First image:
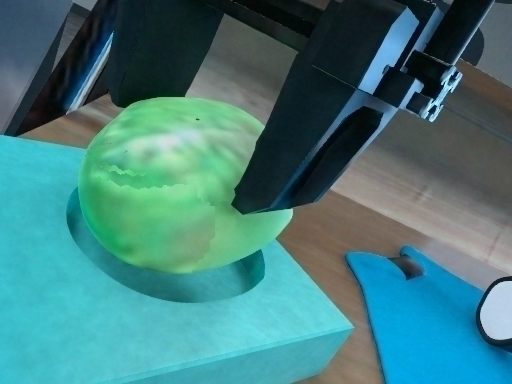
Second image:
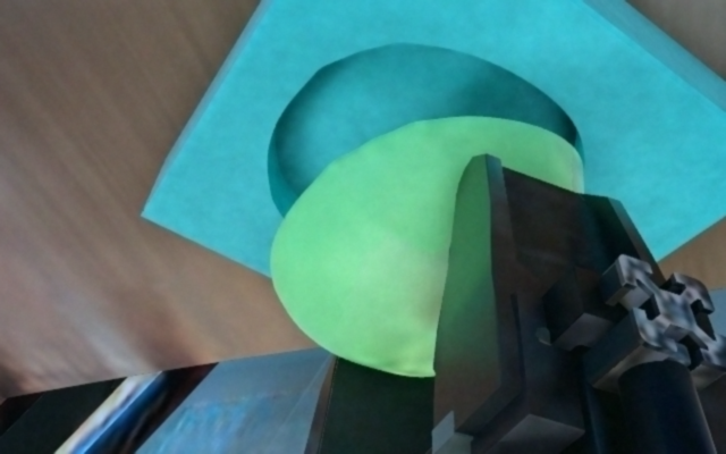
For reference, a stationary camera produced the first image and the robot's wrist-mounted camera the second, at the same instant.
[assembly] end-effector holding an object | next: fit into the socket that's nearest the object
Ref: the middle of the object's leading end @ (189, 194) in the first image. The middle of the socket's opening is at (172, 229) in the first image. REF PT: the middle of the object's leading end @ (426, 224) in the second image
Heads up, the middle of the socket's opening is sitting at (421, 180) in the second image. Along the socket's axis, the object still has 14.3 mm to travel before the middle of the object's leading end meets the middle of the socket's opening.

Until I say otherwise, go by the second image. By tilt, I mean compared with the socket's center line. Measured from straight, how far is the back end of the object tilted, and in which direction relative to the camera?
11°, away from the camera

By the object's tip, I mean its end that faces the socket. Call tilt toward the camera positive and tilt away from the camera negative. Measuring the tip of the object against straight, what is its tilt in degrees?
+11°

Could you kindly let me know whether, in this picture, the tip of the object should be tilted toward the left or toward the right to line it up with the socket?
The tip should be tilted toward the right.

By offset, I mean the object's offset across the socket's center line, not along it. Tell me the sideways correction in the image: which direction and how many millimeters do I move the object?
Left, 1 mm

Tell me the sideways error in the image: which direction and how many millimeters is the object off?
Right, 1 mm
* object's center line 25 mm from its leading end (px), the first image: (196, 124)
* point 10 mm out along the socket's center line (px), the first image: (184, 204)
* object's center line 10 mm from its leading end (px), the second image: (443, 264)
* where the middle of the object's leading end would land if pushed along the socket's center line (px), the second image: (425, 179)
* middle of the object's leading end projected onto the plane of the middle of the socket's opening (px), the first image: (172, 231)
